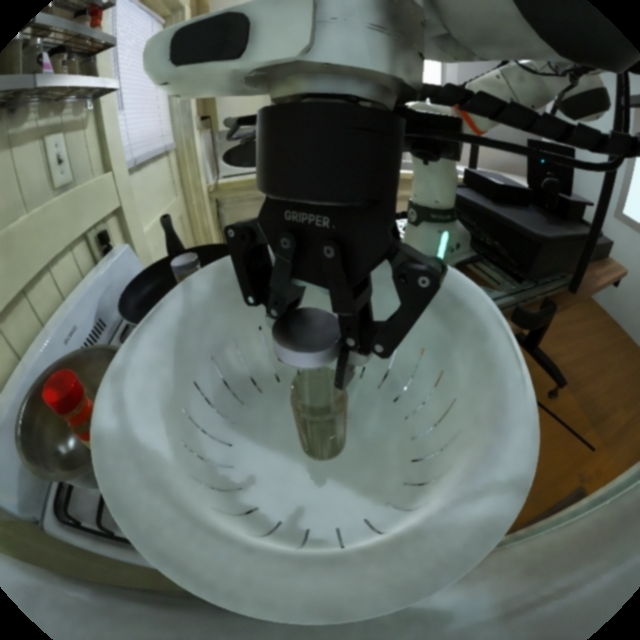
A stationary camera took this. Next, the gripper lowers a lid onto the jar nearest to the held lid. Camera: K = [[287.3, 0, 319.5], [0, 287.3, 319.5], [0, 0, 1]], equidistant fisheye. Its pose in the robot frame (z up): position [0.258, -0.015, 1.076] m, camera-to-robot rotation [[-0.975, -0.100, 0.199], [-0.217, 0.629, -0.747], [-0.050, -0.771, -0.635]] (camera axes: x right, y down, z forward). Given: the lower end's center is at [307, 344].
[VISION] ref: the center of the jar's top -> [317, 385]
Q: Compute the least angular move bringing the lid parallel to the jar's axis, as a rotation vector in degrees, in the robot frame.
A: [-2, 3, 0]
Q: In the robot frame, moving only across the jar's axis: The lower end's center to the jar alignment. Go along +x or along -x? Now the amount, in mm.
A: 6.3 mm -x
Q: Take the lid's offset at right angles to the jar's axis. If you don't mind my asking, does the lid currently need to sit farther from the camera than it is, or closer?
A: closer
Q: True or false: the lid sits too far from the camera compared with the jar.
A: True
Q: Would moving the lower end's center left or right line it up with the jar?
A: Right
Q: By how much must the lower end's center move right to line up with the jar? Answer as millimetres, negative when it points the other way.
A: 4.0
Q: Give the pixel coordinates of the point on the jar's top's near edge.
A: [320, 408]
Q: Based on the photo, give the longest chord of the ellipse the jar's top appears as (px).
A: 54
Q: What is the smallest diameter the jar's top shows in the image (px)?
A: 43
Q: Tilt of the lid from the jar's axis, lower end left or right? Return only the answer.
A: Left
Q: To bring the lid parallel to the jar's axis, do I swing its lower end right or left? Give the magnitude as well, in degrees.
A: 4° right
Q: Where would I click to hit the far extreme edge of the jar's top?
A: [315, 365]
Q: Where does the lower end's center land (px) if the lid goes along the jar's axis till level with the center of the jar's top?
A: [311, 377]
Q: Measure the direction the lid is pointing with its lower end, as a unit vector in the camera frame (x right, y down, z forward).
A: [-0.01, 0.79, 0.62]
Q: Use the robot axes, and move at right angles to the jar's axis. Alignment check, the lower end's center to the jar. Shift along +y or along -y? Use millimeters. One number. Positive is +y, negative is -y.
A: 6.5
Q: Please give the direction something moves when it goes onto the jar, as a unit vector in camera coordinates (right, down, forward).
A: [0.05, 0.77, 0.63]
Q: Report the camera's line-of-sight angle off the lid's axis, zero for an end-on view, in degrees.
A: 47
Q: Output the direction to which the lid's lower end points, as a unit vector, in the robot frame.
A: [0.06, 0.03, -1.00]
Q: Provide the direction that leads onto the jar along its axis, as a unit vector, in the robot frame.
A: [0.00, 0.00, -1.00]
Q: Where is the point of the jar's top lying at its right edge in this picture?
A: [345, 382]
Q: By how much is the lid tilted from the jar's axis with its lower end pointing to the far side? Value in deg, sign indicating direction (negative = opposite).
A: -1
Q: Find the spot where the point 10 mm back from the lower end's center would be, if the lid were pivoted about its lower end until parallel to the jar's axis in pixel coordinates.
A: [306, 332]
